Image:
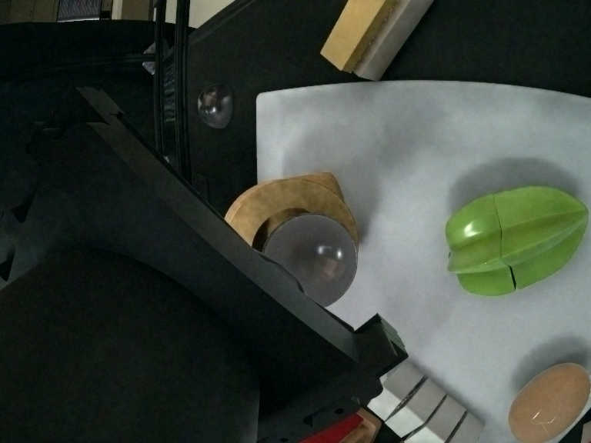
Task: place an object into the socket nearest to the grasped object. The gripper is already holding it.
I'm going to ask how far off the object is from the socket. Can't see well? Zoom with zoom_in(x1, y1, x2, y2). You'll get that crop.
zoom_in(220, 170, 370, 320)
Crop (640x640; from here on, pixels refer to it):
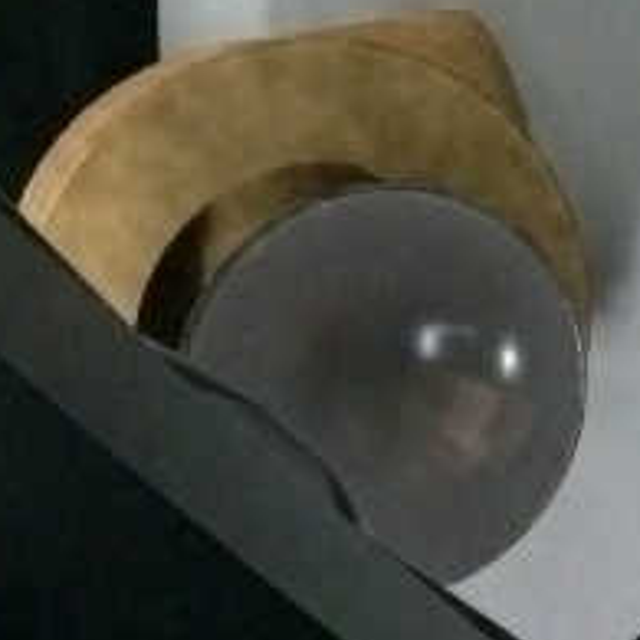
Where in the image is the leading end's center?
(338, 362)
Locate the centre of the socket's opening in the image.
(322, 348)
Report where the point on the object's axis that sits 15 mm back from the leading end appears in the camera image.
(366, 382)
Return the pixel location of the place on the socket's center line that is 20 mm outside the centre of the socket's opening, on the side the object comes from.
(370, 382)
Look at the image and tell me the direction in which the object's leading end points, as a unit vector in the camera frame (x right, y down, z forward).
[-0.23, -0.06, 0.97]
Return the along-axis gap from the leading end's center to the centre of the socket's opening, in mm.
1
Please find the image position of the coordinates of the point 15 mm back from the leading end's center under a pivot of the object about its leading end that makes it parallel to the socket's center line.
(374, 388)
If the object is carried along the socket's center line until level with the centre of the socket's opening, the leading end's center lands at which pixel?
(336, 361)
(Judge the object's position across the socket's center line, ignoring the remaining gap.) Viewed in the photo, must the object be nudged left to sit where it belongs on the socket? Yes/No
Yes
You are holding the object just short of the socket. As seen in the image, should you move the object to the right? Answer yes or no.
No
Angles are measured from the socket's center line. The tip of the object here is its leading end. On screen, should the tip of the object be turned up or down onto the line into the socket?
up
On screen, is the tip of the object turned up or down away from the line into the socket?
down
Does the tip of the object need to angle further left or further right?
Further left
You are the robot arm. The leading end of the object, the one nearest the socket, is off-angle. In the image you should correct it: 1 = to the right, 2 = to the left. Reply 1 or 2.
2
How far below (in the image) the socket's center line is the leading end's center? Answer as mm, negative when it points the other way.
2
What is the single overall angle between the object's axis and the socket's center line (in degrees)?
5.3
